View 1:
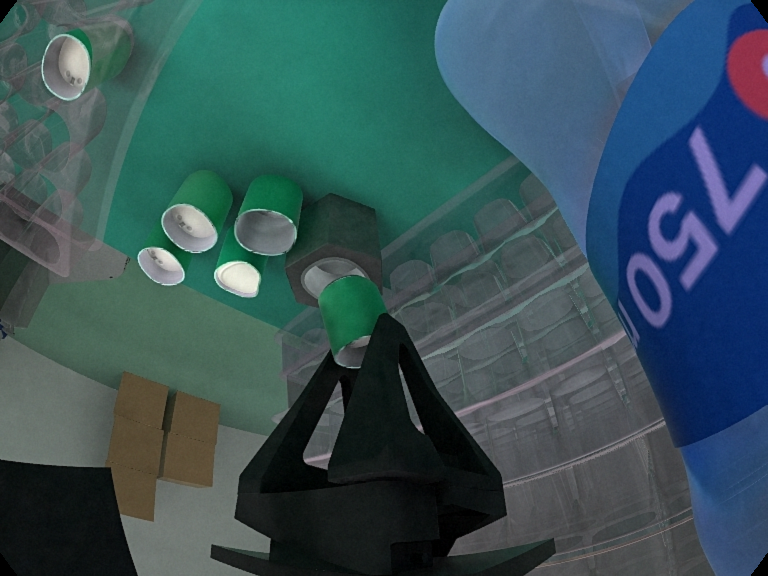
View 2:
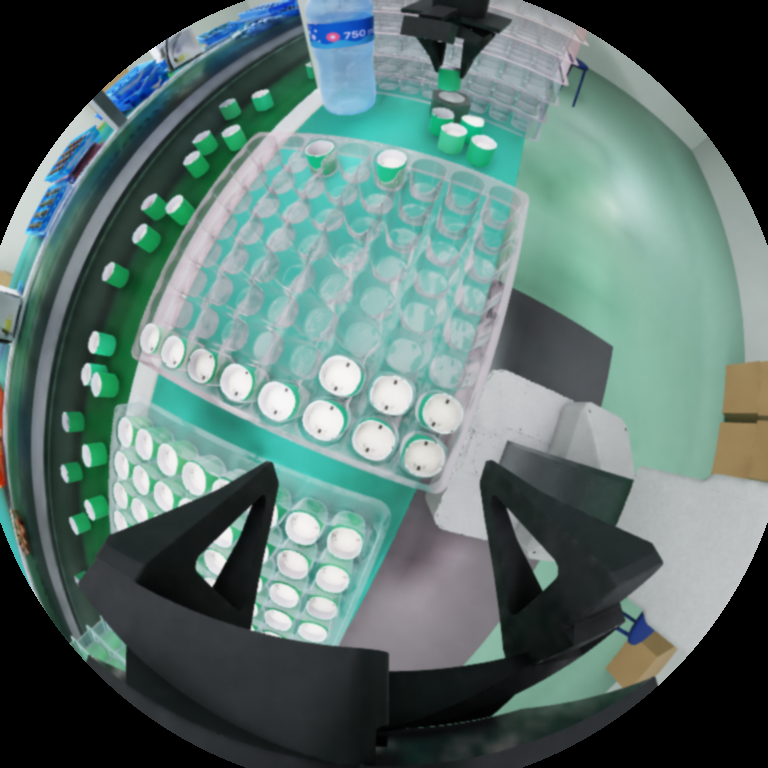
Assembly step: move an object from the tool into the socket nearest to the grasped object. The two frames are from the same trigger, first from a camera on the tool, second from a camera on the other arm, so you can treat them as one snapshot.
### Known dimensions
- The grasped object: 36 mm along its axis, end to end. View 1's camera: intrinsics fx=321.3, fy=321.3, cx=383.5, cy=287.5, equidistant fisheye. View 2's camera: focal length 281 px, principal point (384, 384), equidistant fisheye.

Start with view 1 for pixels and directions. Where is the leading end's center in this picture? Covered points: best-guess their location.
(346, 290)

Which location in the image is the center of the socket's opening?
(335, 282)

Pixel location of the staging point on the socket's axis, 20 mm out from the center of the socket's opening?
(336, 314)

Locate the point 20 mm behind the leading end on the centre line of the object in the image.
(358, 323)

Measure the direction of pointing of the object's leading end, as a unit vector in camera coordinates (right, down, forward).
[-0.33, -0.76, 0.56]

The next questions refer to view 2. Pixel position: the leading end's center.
(448, 90)

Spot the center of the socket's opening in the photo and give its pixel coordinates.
(451, 96)

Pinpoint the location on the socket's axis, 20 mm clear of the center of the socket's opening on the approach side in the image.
(454, 85)

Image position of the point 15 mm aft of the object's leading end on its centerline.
(449, 81)

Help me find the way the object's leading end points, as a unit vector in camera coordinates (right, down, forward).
[0.04, 0.29, 0.96]

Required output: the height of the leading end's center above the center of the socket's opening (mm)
8

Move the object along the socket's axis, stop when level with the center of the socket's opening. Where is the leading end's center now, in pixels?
(447, 95)

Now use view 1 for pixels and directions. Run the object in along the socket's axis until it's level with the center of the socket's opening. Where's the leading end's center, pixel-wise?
(346, 278)

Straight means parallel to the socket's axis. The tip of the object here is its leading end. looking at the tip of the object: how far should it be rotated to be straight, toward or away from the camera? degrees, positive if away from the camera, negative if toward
+2.3°

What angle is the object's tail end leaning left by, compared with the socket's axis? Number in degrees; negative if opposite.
-13.5

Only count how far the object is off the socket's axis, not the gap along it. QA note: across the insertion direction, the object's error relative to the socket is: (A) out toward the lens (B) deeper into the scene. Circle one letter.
A

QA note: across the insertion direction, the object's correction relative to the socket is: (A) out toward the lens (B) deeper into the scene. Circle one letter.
B

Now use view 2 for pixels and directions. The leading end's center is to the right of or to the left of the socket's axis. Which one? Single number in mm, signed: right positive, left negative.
-6

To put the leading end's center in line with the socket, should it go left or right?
right
